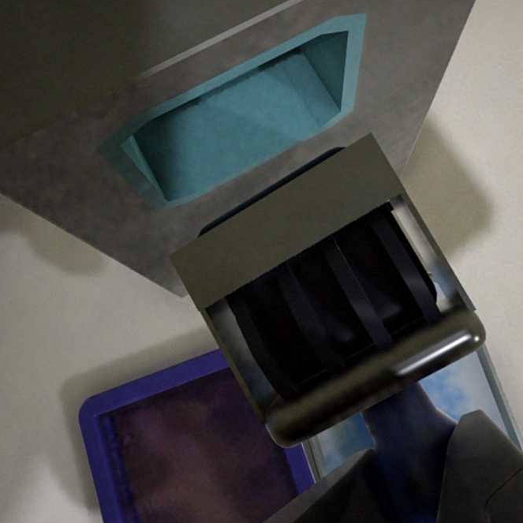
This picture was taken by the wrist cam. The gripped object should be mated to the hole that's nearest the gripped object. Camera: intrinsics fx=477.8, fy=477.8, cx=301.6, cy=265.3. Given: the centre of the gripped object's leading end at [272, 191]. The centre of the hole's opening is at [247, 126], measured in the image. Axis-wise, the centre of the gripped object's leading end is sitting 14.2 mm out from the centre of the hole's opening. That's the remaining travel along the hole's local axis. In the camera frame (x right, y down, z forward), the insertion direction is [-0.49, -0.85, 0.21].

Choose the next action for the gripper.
Tilt the gripped object's rear end 7.7 degrees to the near side, pivoting on its leading end. Turn it 12.3 degrees clockwise, as seen from its rear end. Shift the gripped object 2.3 mm right. Then slide it straight in.
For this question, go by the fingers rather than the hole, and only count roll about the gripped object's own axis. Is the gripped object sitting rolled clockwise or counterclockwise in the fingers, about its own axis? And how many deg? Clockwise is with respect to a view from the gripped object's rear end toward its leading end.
15.6 degrees clockwise
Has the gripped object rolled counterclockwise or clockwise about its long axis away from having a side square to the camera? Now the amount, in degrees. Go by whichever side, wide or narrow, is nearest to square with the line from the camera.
5.9 degrees counterclockwise
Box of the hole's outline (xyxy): [113, 20, 349, 205]
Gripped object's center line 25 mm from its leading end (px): [337, 305]
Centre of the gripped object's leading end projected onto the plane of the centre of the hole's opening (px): [238, 132]
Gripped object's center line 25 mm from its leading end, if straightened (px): [337, 304]
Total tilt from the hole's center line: 7.7 degrees
